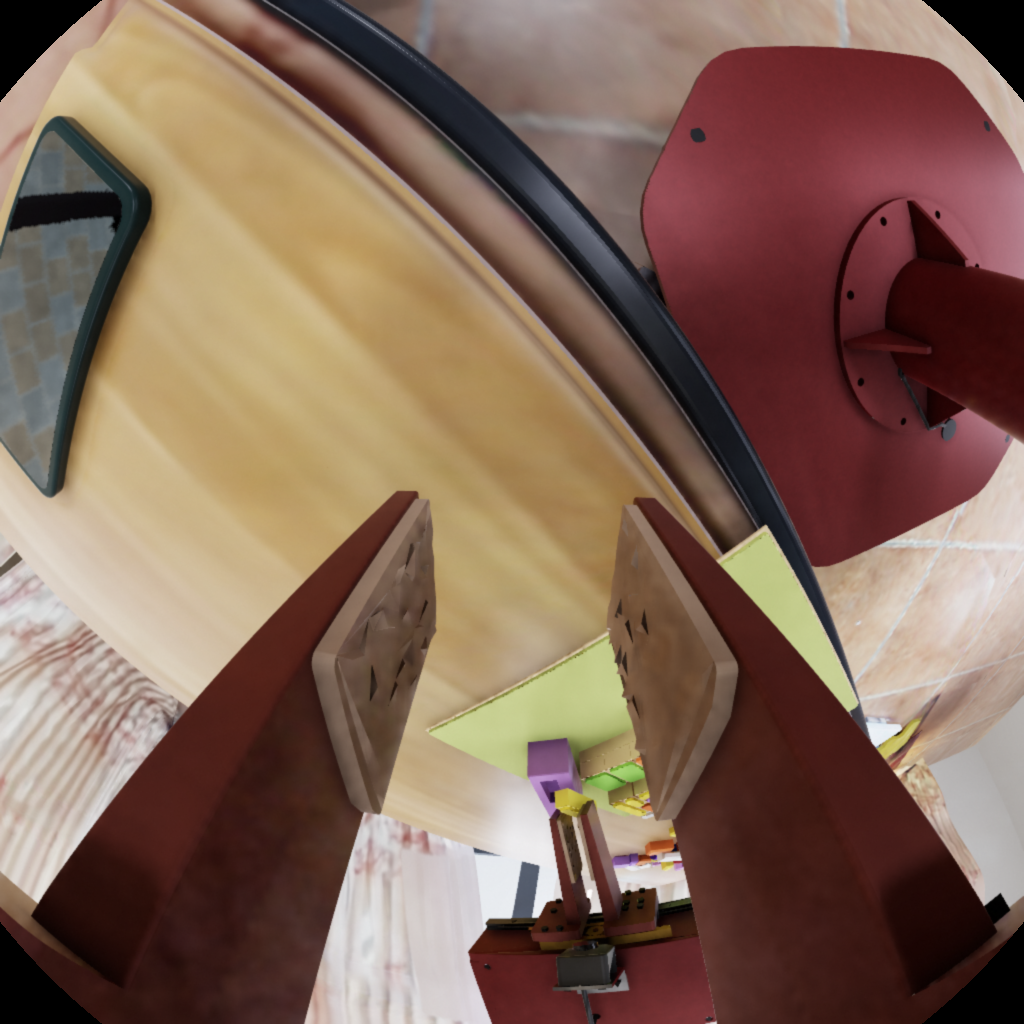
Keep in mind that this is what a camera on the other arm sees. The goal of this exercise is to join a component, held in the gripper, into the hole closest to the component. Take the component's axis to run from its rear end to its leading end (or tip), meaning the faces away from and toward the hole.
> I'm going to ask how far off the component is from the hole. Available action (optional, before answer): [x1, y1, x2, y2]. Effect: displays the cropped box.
[510, 720, 640, 850]
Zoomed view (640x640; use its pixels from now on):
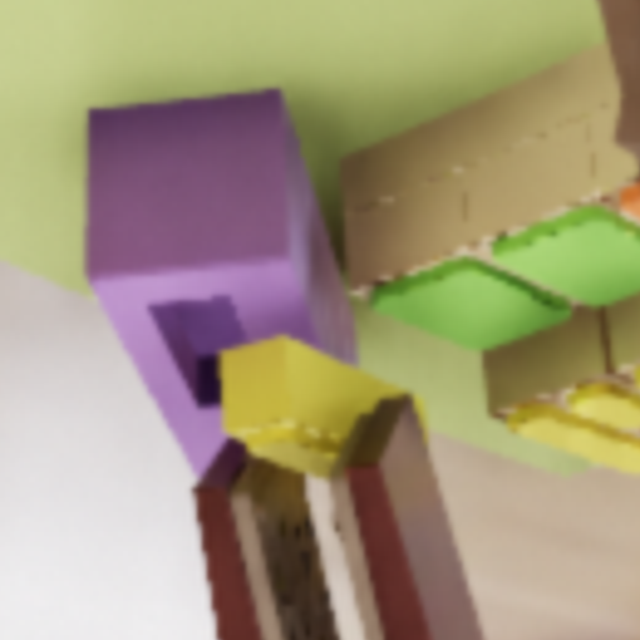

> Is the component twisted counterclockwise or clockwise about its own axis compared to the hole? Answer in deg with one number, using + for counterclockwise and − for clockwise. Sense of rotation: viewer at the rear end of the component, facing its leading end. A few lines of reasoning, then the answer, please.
Across its leading end, its midline runs from (295, 384) to (357, 369)
Matched to the hole, that would run from (290, 381) to (361, 372)
So it's rolled about 22° counterclockwise
Final answer: 22

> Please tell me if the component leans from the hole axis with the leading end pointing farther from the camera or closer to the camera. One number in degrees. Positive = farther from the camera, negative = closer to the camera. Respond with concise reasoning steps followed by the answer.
Leading end at (326, 377)
10 mm back along its center line: (332, 459)
If it were straight, that would be at (330, 458)
The difference has a component of 1.8 px farther from the camera
At about 2.94 px/mm, that's 1.8 / 2.94 = 0.6 mm
Its rear end leans asin(0.6 / 10) = 3° that way, so its leading end points closer to the camera
Final answer: -3

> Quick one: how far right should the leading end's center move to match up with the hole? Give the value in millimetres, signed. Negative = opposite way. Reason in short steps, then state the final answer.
Leading end at (326, 377), hole at (212, 355)
Gap along the axis ≈ 3.6 mm
Pushed straight in, it lands at (324, 348)
Its miss has a component of 112.0 px right
Scale that way ≈ 9.13 px/mm
Offset = 112.0 / 9.13 = 12.3 mm
Final answer: -12.3
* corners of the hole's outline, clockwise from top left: (145, 304), (229, 296), (274, 401), (198, 408)
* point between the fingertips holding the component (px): (307, 449)
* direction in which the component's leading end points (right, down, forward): [0.00, -0.58, 0.82]
